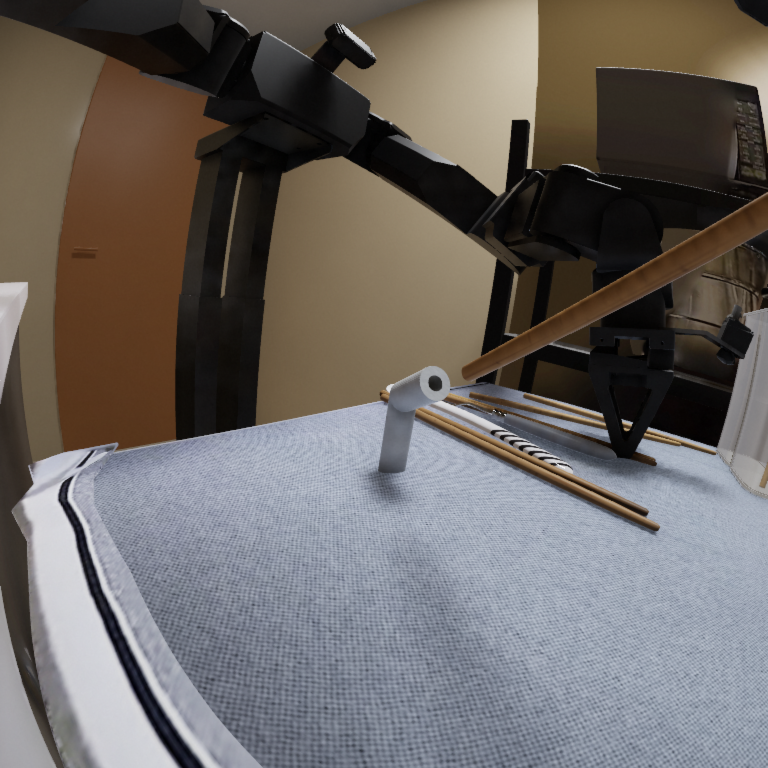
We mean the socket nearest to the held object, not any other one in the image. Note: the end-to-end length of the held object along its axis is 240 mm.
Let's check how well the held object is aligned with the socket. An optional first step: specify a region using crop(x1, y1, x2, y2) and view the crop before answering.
crop(400, 320, 540, 460)
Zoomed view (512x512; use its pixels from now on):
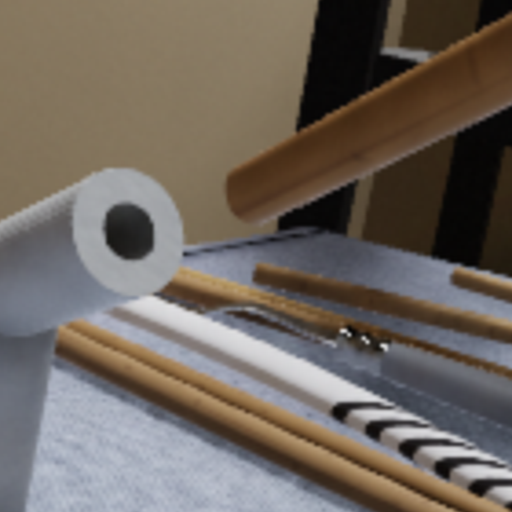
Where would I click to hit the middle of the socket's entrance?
(129, 231)
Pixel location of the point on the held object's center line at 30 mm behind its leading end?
(449, 92)
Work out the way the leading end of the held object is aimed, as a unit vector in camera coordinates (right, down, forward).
[-0.41, 0.28, 0.87]
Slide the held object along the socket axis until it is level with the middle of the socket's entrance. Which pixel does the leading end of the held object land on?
(103, 254)
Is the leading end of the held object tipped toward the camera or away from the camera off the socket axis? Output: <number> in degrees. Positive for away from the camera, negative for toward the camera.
-1.5
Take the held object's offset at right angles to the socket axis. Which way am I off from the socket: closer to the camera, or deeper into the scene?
Closer to the camera.
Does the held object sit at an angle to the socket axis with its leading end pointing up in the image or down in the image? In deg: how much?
down, 3.2°
